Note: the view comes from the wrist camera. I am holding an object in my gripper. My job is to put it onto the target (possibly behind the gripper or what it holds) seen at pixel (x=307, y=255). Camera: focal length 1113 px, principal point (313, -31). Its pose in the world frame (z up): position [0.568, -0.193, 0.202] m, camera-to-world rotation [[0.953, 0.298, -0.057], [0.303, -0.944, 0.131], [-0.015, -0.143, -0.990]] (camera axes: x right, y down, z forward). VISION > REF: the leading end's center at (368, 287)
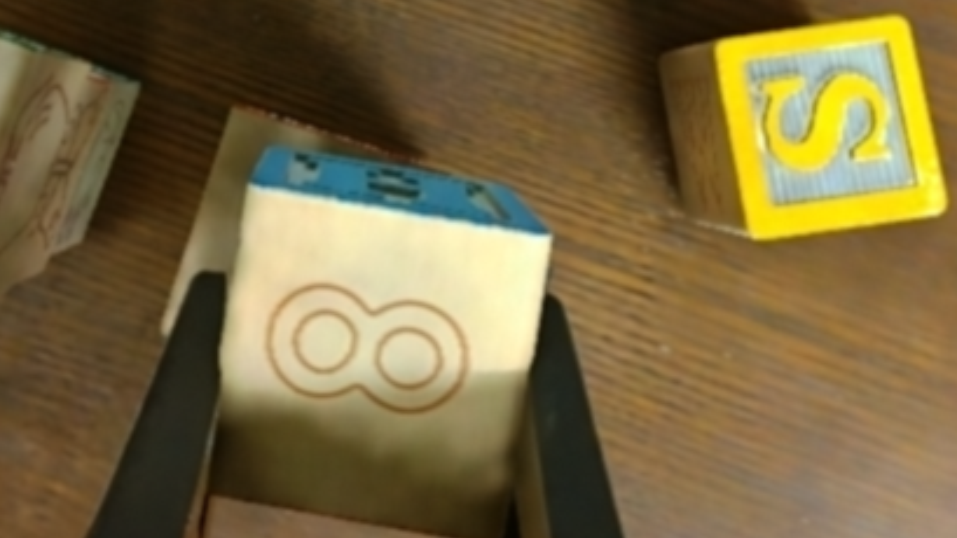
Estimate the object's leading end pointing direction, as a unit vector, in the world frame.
[-0.02, 0.10, -0.99]
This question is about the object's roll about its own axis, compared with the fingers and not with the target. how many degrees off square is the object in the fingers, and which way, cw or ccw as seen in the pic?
5.3° cw
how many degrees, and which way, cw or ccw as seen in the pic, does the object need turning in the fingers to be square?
5.3° ccw
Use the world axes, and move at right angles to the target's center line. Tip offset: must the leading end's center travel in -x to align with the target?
Yes
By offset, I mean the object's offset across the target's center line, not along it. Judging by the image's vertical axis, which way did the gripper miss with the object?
Down
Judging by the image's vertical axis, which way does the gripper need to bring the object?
Up
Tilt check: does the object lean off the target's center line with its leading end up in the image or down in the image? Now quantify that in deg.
6.0 deg up
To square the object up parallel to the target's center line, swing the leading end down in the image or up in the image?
Down
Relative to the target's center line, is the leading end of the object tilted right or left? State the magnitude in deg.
0.7 deg right
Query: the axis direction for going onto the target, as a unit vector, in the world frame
[0.00, 0.00, -1.00]
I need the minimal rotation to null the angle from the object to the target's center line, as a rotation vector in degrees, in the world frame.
[-6, -1, 0]
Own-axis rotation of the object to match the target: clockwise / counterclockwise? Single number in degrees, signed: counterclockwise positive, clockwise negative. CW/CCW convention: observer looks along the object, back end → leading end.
-8.0
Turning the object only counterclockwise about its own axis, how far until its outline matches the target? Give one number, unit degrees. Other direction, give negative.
-8.0
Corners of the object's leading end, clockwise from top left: (269, 144), (508, 185), (468, 432), (228, 389)
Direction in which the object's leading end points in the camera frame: [0.03, 0.04, 1.00]
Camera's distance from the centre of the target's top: 14.3 cm
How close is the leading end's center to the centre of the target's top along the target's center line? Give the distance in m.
Unclear when looking along the axis: roughly 0.0000 to 0.0130 m. A side view would settle it.
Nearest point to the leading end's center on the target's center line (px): (306, 257)
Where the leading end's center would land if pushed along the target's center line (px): (367, 283)
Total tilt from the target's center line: 6.0 deg
